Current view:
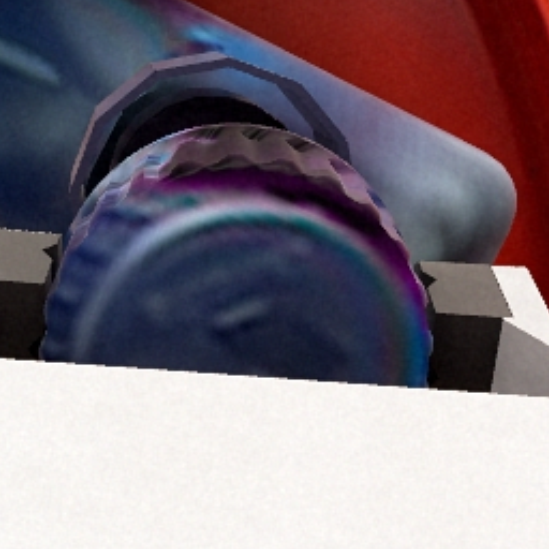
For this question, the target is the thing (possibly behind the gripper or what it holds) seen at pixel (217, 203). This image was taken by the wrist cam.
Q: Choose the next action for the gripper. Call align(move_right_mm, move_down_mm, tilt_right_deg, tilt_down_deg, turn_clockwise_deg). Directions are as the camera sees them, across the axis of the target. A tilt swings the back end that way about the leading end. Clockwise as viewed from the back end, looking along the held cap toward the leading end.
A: align(-0.9, -11.2, 5, 0, 0)
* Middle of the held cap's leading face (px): (233, 300)
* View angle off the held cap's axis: 14°
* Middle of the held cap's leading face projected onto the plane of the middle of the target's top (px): (223, 278)
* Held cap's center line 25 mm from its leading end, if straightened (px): (257, 352)
